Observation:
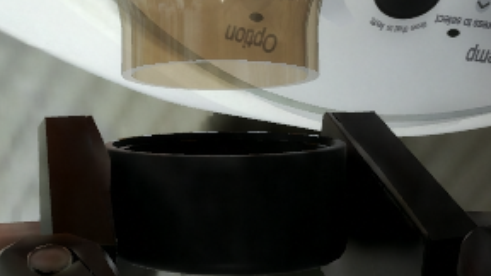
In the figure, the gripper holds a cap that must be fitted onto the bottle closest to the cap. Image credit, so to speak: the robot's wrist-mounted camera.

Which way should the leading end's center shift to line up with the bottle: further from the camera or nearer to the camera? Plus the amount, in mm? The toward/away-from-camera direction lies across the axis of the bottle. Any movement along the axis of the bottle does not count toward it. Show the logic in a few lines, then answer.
Leading end at (222, 142), bottle at (219, 76)
Gap along the axis ≈ 10.0 mm
Pushed straight on, it lands at (223, 63)
Its miss has a component of 13.5 px nearer to the camera
Scale that way ≈ 1.24 px/mm
Offset = 13.5 / 1.24 = 10.9 mm
Answer: Further, 10.9 mm

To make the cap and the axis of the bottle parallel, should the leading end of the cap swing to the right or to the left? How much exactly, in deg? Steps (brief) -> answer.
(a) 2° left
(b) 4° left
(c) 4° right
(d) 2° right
Leading end at (222, 142)
10 mm back along its center line: (223, 222)
If it were straight, that would be at (221, 223)
The difference has a component of 2.4 px to the right
At about 8.18 px/mm, that's 2.4 / 8.18 = 0.3 mm
Its rear end leans asin(0.3 / 10) = 2° that way, so its leading end points to the left
Answer: d

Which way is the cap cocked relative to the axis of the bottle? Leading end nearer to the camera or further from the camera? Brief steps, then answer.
If it were straight, the cap would be seen about 84° from end-on
It's seen about 96° from end-on
Its rear end leans 96 - 84 = 12° further from the camera, so its leading end points nearer to the camera
Answer: Nearer
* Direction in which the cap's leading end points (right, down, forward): [-0.03, -1.00, -0.06]
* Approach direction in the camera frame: [0.03, -0.99, 0.14]
